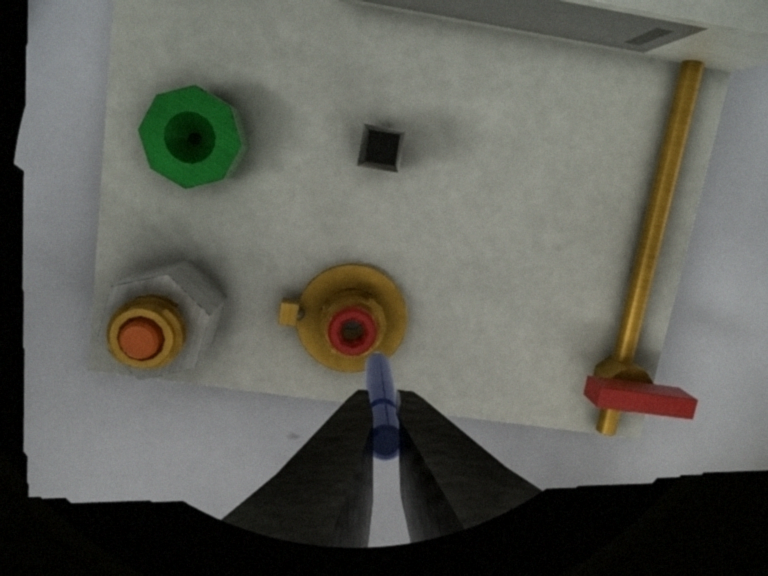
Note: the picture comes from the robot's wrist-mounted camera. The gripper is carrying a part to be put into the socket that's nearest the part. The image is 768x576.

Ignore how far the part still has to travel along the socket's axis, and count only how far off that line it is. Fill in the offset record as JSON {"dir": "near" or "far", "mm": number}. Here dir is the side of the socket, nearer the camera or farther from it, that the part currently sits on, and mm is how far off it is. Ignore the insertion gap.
{"dir": "far", "mm": 2}
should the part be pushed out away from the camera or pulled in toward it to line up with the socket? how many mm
pulled in toward the camera, 2 mm
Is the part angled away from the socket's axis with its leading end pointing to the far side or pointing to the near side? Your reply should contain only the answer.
far side
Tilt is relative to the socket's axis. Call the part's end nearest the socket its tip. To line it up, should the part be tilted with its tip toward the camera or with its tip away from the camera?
Tilt it 4.6° with its tip toward the camera.
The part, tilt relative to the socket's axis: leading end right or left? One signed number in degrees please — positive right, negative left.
1.1
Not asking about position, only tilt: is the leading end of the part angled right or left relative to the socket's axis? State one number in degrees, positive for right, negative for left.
1.1
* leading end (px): (376, 356)
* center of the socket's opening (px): (352, 333)
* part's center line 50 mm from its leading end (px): (381, 403)
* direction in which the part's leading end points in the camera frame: [-0.04, -0.12, 0.99]
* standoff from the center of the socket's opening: 0.026 m
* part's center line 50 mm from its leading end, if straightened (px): (387, 418)
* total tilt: 4.7°
